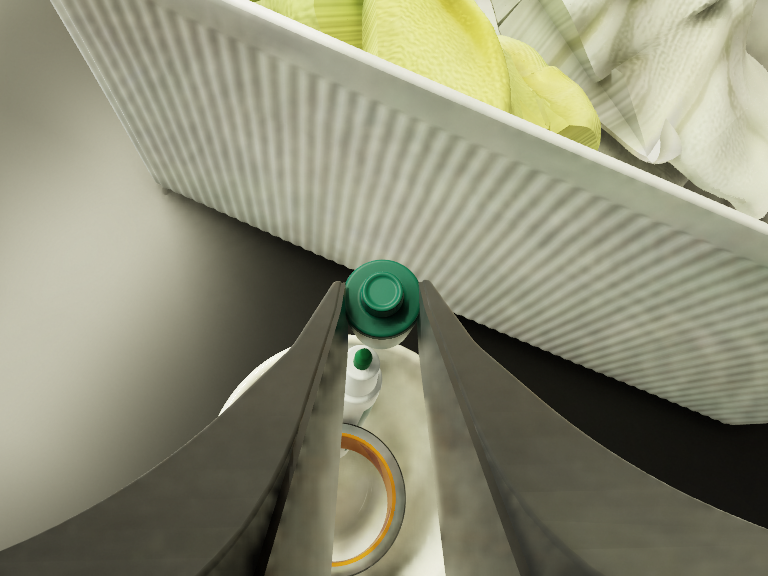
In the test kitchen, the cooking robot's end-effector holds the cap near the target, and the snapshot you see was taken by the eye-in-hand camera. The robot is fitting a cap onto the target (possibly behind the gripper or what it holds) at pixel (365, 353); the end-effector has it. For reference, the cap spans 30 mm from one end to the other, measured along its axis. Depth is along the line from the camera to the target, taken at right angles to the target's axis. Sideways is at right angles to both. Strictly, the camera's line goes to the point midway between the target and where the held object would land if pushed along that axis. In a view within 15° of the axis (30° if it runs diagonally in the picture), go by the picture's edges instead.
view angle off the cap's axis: 13.3 degrees
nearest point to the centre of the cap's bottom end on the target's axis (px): (368, 347)
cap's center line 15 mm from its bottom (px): (381, 305)
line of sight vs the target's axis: 16.6 degrees
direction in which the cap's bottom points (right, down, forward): [0.00, 0.28, 0.96]
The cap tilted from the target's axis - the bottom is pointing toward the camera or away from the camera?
away
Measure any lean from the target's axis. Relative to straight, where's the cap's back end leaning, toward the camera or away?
It's leaning toward the camera.
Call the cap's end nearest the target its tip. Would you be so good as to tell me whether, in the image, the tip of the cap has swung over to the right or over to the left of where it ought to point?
It has swung 6.6° over to the right.
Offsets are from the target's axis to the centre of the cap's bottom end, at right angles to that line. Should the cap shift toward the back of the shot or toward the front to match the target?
Toward the front
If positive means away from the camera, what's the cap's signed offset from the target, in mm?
+8.8 mm
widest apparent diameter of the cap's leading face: 61 px
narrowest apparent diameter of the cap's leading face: 60 px
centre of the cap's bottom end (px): (381, 319)
